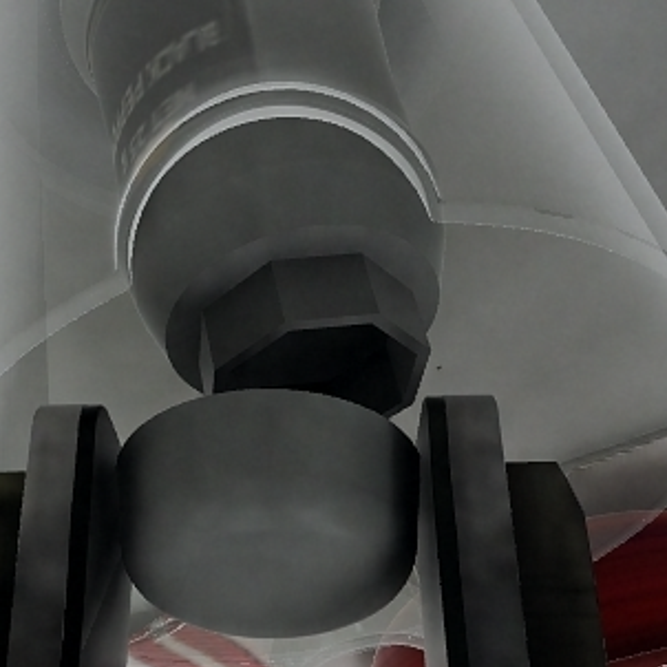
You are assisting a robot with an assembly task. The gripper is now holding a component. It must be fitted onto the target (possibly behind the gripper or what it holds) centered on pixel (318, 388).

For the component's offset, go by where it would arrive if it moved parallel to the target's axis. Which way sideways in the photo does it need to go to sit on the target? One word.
right
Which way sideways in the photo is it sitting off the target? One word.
left
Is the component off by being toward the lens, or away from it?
Toward the lens, 2.6 mm.
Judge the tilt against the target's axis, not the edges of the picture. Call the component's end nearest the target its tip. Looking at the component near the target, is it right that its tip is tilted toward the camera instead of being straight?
No
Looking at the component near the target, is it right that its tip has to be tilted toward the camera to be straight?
Yes
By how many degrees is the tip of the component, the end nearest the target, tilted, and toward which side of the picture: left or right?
10.4° to the right
